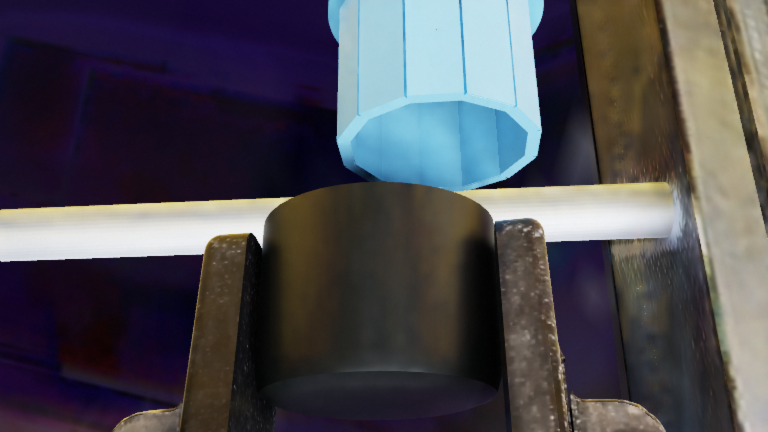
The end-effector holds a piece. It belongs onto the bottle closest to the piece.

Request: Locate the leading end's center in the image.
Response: [378, 231]
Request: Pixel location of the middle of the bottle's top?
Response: [438, 149]
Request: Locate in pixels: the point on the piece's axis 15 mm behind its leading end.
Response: [379, 320]
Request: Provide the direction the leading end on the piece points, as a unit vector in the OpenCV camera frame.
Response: [-0.01, -0.92, 0.40]
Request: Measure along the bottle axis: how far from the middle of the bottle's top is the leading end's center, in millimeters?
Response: 9.5 mm
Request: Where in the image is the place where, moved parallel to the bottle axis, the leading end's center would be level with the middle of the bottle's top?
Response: [378, 180]
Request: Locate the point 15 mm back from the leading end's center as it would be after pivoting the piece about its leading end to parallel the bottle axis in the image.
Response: [379, 320]
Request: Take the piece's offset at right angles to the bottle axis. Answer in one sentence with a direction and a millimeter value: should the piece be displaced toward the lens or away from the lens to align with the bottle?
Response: It should be displaced 10.1 mm toward the lens.
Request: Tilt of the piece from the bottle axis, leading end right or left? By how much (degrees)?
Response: 0.4° left
